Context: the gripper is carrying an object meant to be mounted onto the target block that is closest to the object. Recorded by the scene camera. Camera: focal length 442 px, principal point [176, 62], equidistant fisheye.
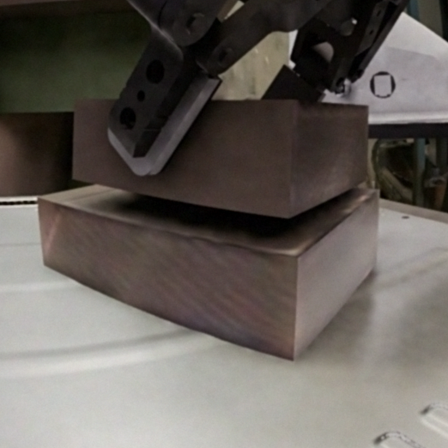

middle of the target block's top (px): [201, 199]
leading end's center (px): [219, 183]
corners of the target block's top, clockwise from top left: [32, 195], [158, 170], [381, 187], [298, 258]
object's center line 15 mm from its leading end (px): [220, 143]
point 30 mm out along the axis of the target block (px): [198, 120]
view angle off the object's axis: 81.0°
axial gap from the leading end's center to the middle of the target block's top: 6.4 mm
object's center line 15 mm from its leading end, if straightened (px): [218, 143]
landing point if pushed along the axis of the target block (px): [220, 199]
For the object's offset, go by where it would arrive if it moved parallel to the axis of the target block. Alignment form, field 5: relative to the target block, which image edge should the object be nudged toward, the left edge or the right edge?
Left edge
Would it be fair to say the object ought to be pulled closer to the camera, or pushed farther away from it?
pushed
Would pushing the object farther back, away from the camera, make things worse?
No
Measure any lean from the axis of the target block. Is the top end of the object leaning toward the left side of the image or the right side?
Right side
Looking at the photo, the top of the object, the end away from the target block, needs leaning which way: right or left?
left
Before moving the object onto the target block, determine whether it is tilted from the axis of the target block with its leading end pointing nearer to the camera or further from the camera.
nearer
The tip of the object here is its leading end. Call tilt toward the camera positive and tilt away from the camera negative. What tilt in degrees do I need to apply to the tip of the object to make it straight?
-2.9°
